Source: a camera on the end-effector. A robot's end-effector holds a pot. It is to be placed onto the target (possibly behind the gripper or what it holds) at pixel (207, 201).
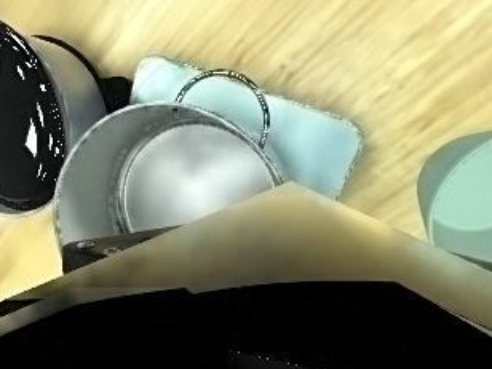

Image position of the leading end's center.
[197, 206]
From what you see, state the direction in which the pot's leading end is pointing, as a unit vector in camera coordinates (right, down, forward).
[0.25, -0.29, 0.92]
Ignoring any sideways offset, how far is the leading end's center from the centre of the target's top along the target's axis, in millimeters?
Can't tell exactly at this size: about 6 to 32 mm. A closer look would help.
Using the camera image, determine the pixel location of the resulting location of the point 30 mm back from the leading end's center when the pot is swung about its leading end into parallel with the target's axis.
[177, 219]
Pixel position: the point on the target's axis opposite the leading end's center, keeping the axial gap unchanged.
[196, 209]
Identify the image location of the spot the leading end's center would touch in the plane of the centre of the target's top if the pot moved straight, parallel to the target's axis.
[208, 199]
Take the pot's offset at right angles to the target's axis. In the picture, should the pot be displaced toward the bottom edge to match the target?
Yes
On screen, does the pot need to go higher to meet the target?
No
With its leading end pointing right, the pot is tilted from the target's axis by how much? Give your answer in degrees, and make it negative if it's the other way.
-6
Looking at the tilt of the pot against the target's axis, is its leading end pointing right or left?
left
